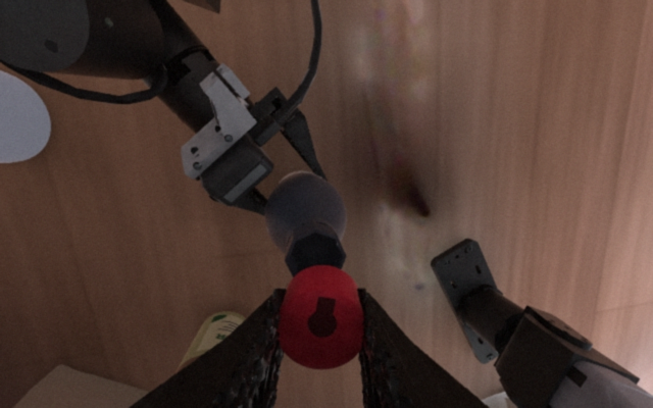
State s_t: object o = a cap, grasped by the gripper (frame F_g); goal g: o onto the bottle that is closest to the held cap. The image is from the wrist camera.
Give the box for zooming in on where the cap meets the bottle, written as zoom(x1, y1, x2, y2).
zoom(220, 180, 430, 390)
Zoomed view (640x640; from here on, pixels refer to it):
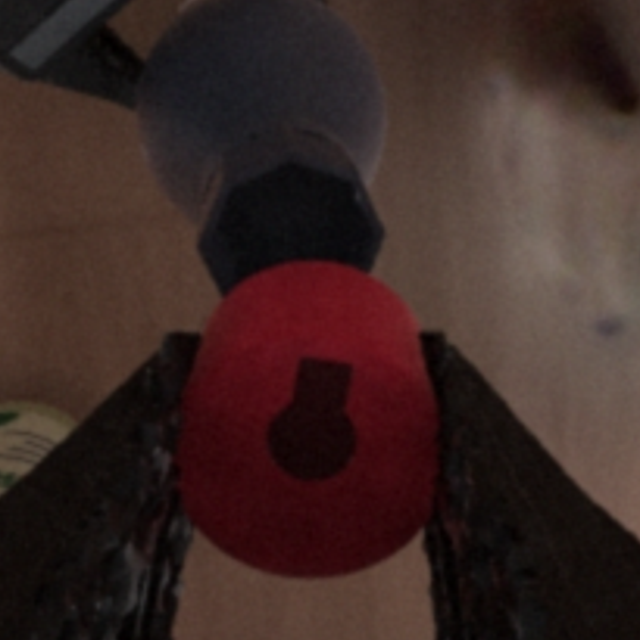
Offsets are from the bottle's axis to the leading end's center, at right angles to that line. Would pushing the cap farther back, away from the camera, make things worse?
Yes
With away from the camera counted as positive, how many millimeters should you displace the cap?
-16.5 mm
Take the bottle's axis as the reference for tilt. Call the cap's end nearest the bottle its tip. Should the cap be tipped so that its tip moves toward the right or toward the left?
Its tip should move toward the left.
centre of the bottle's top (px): [293, 241]
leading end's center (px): [313, 365]
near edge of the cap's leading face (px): [290, 260]
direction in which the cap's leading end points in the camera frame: [0.02, -0.19, 0.98]
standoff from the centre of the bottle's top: 4.6 mm
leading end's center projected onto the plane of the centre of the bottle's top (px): [309, 346]
